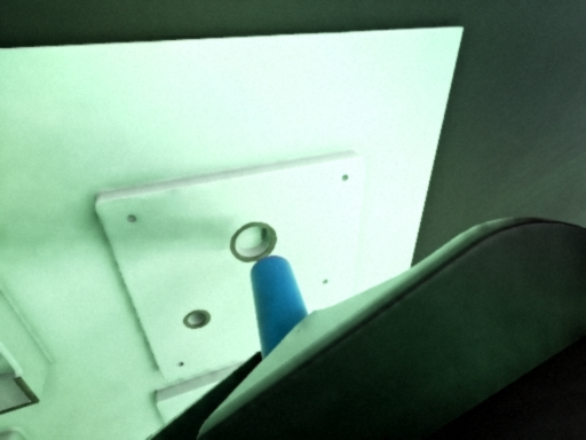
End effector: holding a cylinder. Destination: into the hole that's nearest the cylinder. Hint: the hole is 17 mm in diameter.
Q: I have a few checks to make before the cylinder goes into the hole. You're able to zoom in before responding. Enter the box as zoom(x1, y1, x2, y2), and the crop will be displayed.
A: zoom(180, 180, 380, 380)
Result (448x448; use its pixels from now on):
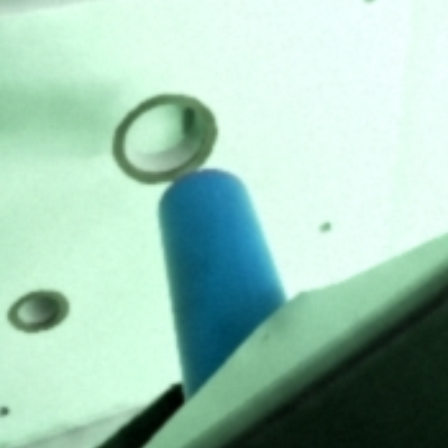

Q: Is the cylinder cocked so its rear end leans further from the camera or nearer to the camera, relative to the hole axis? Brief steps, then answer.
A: If it were straight, the cylinder would be seen about 44° from end-on
It's seen about 35° from end-on
Its rear end leans 44 - 35 = 9° nearer to the camera, so its leading end points further from the camera
Answer: Nearer

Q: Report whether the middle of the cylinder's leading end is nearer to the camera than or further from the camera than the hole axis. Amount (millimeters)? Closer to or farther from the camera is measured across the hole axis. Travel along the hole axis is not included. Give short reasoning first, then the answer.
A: Leading end at [204, 207], hole at [165, 140]
Gap along the axis ≈ 28.1 mm
Pushed straight in, it lands at [162, 119]
Its miss has a component of 20.0 px nearer to the camera
Scale that way ≈ 3.98 px/mm
Offset = 20.0 / 3.98 = 5.0 mm
Answer: 5.0 mm nearer

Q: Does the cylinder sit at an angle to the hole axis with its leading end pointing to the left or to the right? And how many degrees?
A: 6° right
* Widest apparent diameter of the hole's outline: 85 px
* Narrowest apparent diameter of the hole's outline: 67 px
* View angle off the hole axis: 38°
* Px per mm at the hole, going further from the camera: 3.9
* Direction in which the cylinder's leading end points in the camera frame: [-0.20, -0.42, 0.89]
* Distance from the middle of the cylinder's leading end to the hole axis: 5.1 mm
